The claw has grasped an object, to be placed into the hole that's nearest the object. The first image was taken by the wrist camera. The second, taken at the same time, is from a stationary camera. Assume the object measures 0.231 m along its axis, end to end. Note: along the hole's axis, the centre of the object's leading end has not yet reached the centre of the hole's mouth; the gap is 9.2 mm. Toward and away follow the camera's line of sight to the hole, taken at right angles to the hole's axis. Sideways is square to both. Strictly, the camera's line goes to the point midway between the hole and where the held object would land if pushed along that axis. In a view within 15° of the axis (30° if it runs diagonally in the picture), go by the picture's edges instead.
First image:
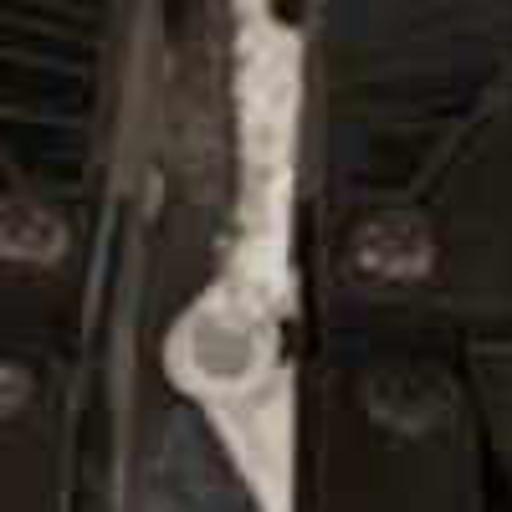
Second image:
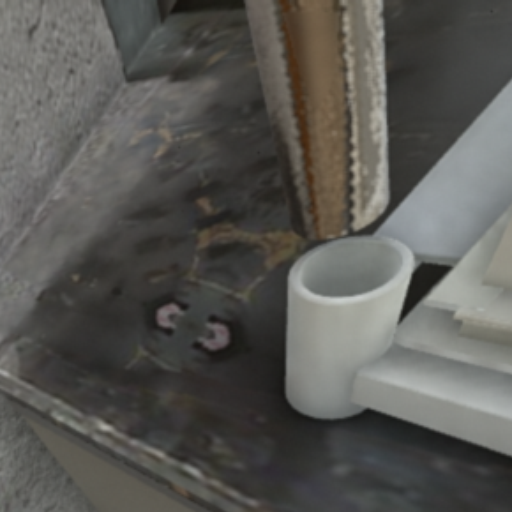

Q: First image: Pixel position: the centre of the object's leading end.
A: (244, 293)
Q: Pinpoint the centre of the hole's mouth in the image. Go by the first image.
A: (229, 340)
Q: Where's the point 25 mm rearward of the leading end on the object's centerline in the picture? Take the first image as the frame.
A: (243, 274)
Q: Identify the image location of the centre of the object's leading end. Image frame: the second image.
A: (337, 211)
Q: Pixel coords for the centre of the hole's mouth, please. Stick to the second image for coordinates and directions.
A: (347, 268)
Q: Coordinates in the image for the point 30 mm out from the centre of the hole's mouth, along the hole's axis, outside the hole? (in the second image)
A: (365, 150)
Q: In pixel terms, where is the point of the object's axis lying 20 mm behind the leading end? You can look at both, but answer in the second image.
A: (328, 135)
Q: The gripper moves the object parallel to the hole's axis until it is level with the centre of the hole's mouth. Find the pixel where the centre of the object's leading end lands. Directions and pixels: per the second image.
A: (333, 243)
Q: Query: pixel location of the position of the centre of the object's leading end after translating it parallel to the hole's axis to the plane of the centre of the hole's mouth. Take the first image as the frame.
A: (239, 297)
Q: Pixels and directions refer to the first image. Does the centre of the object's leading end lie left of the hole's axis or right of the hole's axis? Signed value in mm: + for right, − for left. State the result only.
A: 2.2
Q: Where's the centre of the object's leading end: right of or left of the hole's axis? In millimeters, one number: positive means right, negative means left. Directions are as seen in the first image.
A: 2.2
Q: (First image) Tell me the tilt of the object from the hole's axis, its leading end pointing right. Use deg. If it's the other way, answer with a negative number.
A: 7
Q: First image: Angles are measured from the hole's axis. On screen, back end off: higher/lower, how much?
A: Higher, 3°
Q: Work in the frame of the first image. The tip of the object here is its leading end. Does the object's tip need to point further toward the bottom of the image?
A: No
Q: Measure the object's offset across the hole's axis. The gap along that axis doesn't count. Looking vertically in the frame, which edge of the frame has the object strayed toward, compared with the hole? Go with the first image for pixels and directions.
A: The top edge
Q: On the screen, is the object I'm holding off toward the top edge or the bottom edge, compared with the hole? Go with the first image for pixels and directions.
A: top
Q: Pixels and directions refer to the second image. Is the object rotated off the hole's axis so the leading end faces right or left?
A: Right
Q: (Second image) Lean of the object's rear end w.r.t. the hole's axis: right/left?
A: Left
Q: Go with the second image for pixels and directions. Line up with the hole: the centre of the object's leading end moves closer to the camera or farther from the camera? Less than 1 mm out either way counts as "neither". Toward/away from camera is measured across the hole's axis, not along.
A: Closer
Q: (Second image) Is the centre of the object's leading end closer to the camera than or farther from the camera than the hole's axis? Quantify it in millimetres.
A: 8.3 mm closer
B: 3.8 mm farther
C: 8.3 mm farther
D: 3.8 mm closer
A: C
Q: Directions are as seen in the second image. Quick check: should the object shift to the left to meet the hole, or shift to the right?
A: It should shift to the right.
